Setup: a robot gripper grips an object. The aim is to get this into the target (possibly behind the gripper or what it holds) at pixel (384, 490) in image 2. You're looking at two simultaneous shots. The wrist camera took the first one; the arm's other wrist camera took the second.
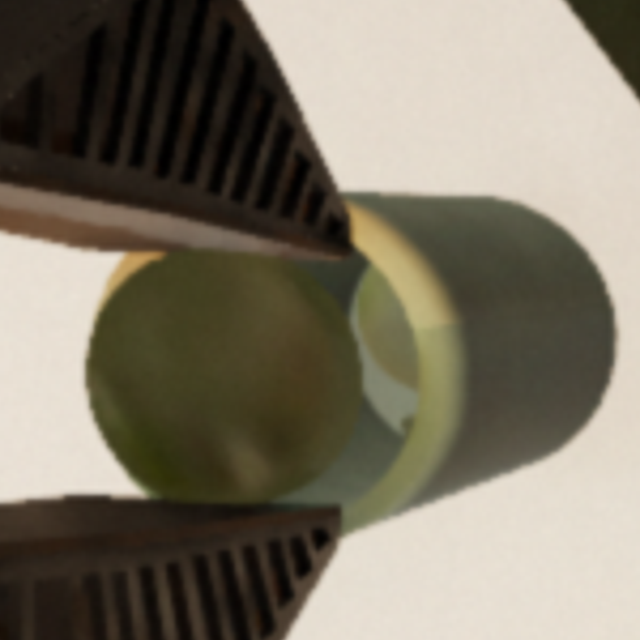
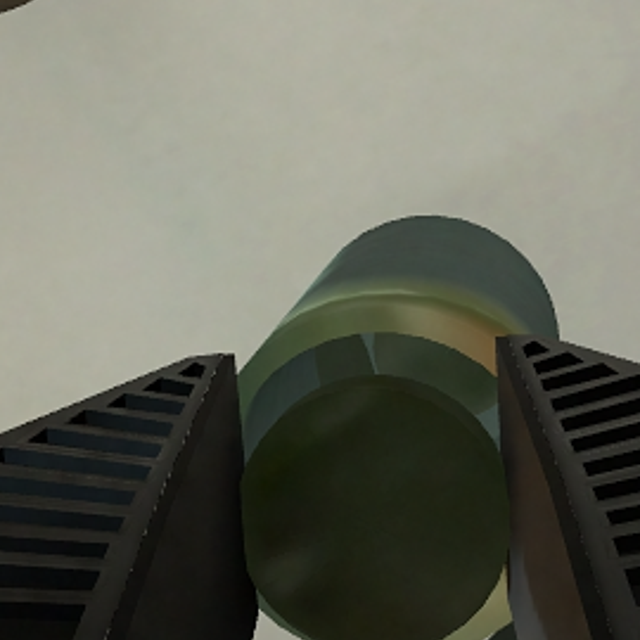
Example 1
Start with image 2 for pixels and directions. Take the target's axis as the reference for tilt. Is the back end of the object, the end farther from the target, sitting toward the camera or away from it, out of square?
Toward the camera
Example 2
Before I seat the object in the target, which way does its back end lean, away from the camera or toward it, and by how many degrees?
Toward the camera, by 2 degrees.
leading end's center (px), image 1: (242, 374)
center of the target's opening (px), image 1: (264, 371)
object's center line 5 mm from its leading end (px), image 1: (216, 379)
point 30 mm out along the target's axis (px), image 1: (111, 397)
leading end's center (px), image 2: (379, 503)
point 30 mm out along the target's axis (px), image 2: (345, 617)
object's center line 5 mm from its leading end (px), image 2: (373, 519)
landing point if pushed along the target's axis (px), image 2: (384, 488)
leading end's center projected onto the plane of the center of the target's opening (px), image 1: (262, 371)
